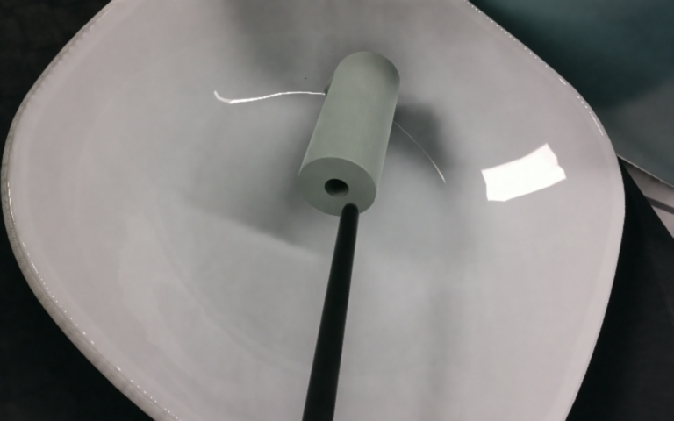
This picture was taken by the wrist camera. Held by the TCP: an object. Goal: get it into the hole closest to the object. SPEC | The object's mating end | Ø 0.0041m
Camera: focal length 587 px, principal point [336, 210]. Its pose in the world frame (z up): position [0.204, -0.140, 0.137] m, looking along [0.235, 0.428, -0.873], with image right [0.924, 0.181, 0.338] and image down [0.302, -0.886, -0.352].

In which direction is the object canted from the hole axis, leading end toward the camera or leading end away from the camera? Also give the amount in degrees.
1.8° away

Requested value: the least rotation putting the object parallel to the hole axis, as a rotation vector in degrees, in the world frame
[3, -1, -3]

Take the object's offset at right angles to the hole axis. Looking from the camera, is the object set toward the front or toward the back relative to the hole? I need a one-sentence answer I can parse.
It is set toward the back.

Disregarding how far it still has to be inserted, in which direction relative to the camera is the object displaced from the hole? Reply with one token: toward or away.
away

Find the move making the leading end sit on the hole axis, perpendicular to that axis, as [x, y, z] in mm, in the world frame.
[-4.0, 0.6, 0.3]

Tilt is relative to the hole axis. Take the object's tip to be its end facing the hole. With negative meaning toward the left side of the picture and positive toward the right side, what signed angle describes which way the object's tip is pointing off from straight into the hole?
-3.5°

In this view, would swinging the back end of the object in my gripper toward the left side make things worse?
No

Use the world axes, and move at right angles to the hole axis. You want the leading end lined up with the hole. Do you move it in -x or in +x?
-x

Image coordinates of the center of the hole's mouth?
[336, 188]

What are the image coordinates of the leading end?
[351, 206]

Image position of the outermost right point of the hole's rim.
[348, 191]

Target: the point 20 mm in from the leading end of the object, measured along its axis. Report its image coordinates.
[339, 283]

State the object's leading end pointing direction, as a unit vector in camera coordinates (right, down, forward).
[0.13, -0.69, 0.71]

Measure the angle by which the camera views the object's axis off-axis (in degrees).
43.9

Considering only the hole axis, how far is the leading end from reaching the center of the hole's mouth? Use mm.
3 mm

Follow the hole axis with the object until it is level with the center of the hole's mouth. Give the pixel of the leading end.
[353, 197]
